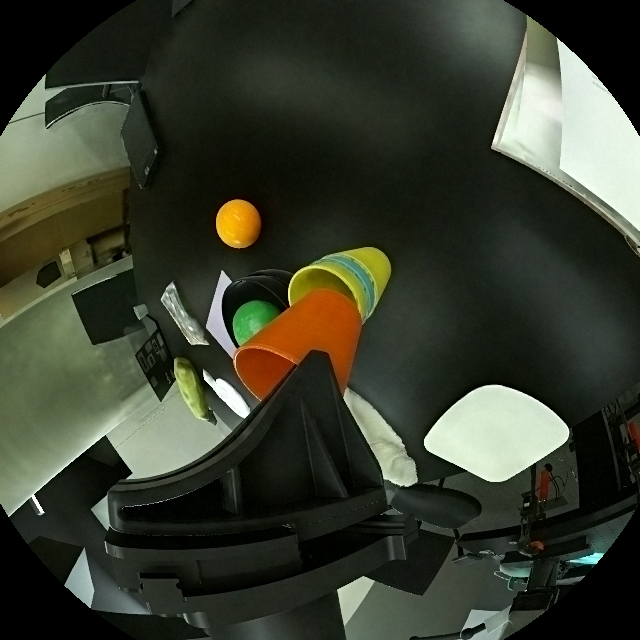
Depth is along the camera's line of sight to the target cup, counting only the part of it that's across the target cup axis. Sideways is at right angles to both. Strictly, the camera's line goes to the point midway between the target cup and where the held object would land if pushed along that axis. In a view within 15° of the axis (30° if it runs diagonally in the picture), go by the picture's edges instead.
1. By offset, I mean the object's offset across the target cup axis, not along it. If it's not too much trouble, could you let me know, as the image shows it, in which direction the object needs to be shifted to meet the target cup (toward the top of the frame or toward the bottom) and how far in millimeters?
Toward the top of the frame, 11 mm
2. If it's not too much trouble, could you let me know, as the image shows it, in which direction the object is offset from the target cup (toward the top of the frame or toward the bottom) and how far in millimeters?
Toward the bottom of the frame, 11 mm
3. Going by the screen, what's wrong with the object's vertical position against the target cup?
It's low
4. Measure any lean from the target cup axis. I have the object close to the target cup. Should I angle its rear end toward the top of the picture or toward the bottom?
Top
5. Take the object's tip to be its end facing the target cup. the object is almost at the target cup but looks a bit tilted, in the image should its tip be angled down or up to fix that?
its tip should be angled down.
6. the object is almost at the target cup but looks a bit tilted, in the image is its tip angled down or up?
its tip is angled up.
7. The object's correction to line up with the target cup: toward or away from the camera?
Away
